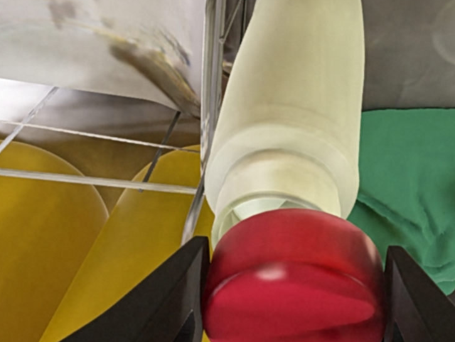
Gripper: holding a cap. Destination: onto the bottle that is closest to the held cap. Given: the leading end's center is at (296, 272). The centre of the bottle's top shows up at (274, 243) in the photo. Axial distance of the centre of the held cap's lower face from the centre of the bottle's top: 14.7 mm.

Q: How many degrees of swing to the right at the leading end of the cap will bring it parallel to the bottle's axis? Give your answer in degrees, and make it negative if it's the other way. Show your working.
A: Leading end at (296, 272)
10 mm back along its center line: (294, 311)
If it were straight, that would be at (294, 310)
The difference has a component of 0.1 px to the left
At about 4.85 px/mm, that's 0.1 / 4.85 = 0.0 mm
Its tail end leans asin(0.0 / 10) = 0° that way
So: 0
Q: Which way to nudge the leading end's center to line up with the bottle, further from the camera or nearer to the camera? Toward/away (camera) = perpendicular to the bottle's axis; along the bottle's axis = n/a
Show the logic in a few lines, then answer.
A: Leading end at (296, 272), bottle at (274, 243)
Gap along the axis ≈ 14.7 mm
Pushed straight on, it lands at (299, 226)
Its miss has a component of 18.9 px nearer to the camera
Scale that way ≈ 2.95 px/mm
Offset = 18.9 / 2.95 = 6.4 mm
So: further
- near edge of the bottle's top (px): (278, 192)
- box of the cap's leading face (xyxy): [211, 207, 382, 327]
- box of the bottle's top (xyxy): [210, 192, 338, 287]
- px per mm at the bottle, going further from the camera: 2.9
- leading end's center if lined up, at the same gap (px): (268, 290)
